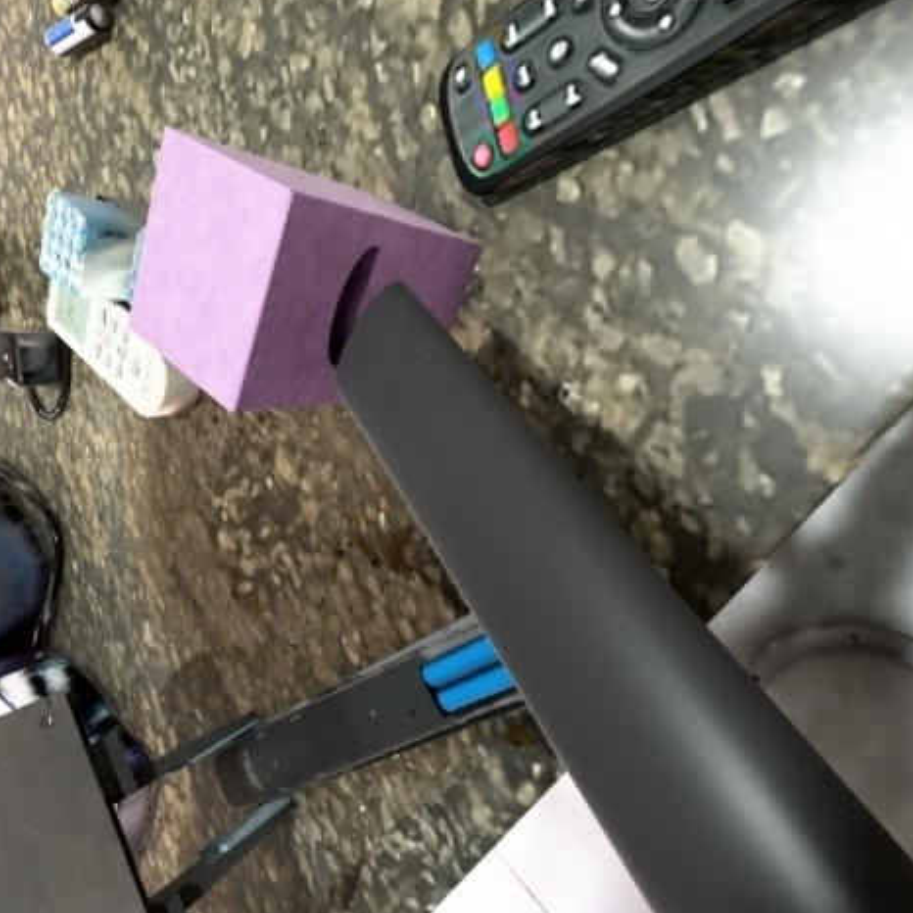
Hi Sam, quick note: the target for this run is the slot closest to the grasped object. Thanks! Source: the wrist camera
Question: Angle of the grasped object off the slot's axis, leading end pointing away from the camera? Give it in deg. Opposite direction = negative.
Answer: 13
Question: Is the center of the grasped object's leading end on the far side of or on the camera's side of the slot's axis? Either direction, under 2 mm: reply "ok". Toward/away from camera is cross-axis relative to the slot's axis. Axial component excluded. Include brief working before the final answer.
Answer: Leading end at [361, 339], slot at [347, 309]
Gap along the axis ≈ 15.7 mm
Pushed straight in, it lands at [323, 315]
Its miss has a component of 16.9 px towards the camera
Scale that way ≈ 2.39 px/mm
Offset = 16.9 / 2.39 = 7.1 mm
Final answer: Camera's side
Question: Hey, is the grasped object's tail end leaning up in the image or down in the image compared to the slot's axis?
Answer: Down
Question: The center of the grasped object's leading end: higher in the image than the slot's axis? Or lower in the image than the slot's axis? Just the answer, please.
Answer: Lower
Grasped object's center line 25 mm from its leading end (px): [399, 394]
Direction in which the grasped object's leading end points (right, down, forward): [-0.48, -0.64, 0.60]
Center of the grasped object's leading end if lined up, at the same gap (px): [384, 331]
